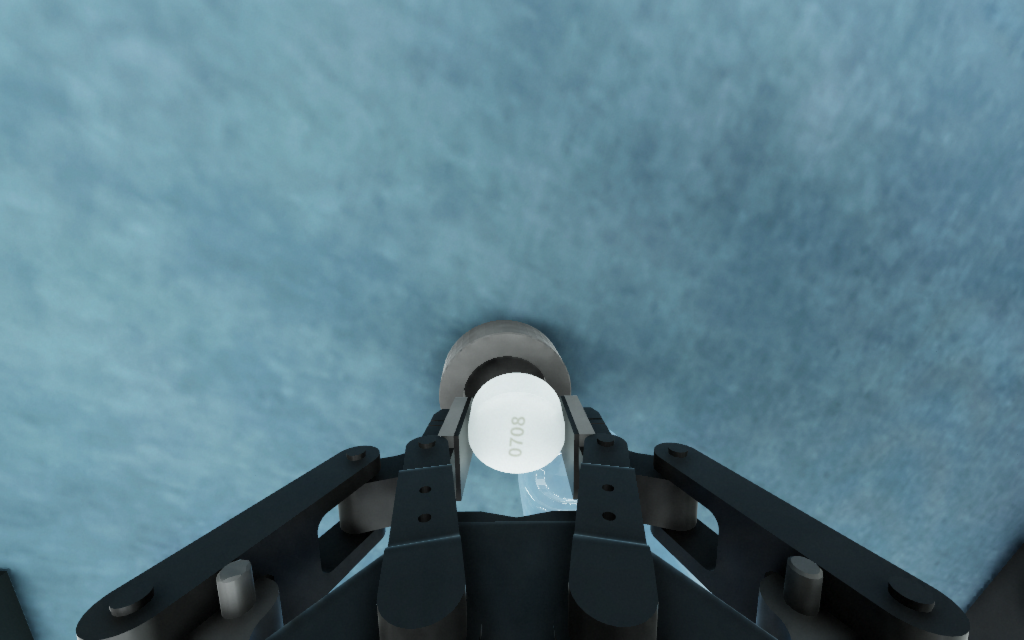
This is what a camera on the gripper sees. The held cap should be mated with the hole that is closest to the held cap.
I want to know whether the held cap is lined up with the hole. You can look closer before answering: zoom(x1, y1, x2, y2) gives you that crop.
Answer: zoom(420, 300, 590, 470)
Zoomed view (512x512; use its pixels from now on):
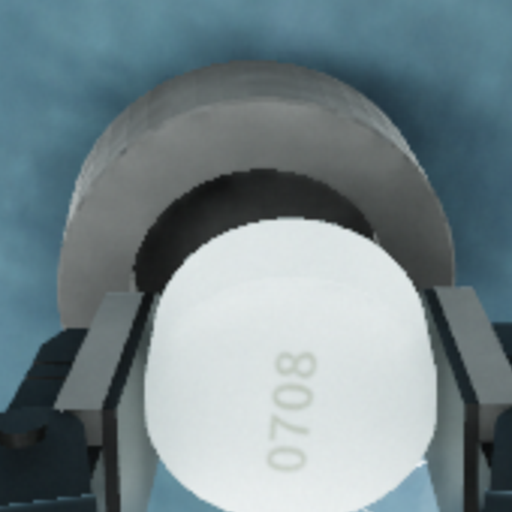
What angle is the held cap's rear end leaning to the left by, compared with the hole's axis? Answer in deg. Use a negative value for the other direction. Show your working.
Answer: Leading end at [289, 332]
10 mm back along its center line: [290, 379]
If it were straight, that would be at [297, 371]
The difference has a component of 8.3 px to the left
At about 7.99 px/mm, that's 8.3 / 7.99 = 1.0 mm
Its rear end leans asin(1.0 / 10) = 6° that way, so its leading end points to the right
So: +6
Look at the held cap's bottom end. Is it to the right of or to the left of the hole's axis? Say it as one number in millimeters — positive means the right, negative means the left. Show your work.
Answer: Leading end at [289, 332], hole at [259, 289]
Gap along the axis ≈ 13.0 mm
Pushed straight in, it lands at [280, 287]
Its miss has a component of 21.2 px to the right
Scale that way ≈ 6.93 px/mm
Offset = 21.2 / 6.93 = 3.1 mm
So: +3.1
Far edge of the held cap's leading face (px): [309, 438]
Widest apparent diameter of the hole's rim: 257 px
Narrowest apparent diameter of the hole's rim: 231 px
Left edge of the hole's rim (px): [132, 313]
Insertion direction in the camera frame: [-0.09, -0.27, 0.96]
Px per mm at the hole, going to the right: 6.9
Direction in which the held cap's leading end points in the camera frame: [0.00, -0.37, 0.93]
